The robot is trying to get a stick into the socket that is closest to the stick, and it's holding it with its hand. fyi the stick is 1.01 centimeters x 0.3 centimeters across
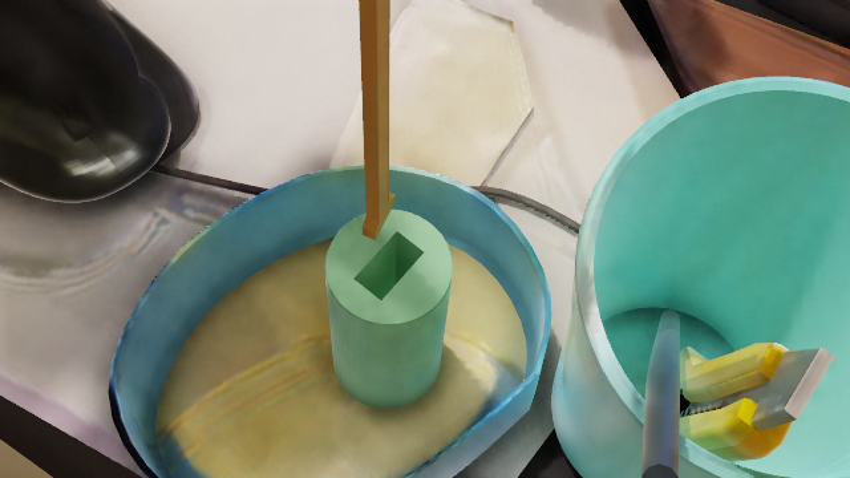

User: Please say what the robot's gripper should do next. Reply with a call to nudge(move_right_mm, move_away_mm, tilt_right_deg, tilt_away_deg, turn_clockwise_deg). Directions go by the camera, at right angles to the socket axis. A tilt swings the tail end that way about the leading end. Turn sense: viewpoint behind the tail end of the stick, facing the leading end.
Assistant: nudge(2.4, -5.5, 0, 0, 15)

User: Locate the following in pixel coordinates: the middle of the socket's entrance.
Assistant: (389, 265)

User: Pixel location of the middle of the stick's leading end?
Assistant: (378, 218)

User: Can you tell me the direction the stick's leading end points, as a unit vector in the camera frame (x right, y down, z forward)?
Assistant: [-0.03, 0.44, 0.90]

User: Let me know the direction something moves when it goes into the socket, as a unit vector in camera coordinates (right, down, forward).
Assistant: [-0.04, 0.43, 0.90]

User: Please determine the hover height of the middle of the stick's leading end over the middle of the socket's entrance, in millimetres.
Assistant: 11 mm

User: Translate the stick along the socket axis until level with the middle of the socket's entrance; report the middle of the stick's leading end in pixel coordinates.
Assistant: (378, 241)
